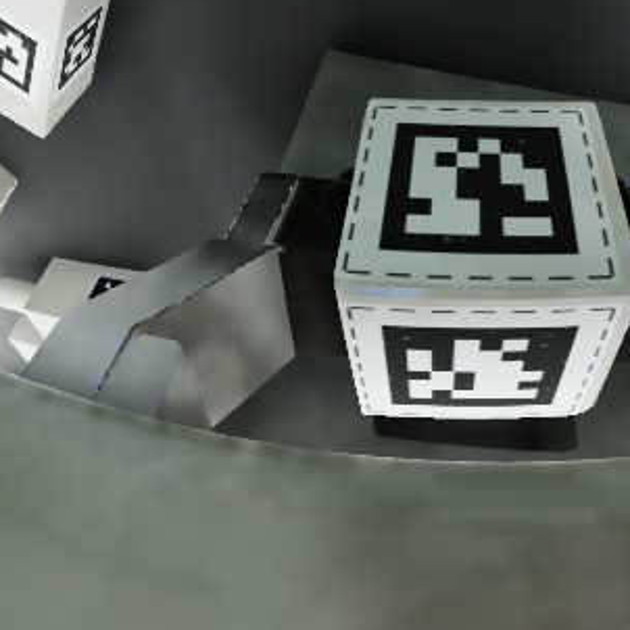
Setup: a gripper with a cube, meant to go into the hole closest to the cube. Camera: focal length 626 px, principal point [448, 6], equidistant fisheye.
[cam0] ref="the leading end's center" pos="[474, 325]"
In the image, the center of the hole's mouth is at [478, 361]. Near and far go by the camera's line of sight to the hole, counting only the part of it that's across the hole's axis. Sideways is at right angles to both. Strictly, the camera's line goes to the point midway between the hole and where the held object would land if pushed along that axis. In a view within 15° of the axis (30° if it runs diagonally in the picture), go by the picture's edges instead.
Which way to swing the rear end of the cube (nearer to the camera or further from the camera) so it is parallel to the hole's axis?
further
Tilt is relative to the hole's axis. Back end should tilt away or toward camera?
away
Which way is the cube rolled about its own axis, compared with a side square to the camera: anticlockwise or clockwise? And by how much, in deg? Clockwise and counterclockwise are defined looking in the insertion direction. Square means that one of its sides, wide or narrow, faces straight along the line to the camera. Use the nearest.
anticlockwise, 5°
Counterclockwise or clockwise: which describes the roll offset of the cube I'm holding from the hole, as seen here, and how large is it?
Counterclockwise, 2°.
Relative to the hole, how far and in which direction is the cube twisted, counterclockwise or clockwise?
It's twisted 2° counterclockwise.
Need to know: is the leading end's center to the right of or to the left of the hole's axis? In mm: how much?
left, 2.8 mm
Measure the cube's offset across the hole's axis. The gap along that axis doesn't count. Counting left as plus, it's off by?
2.8 mm
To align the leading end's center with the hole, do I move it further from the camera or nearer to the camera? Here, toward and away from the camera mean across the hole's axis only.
further
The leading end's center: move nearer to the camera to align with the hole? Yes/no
no
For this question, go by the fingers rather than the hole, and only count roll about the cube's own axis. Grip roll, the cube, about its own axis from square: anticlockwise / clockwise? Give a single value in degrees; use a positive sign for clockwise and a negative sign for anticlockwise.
-1
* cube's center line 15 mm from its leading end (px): [480, 263]
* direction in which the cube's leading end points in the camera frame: [-0.02, 0.87, 0.49]
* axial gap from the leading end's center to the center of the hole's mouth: 15.2 mm
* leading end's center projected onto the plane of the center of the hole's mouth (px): [452, 374]
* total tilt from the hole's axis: 11°
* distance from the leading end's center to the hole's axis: 5.3 mm
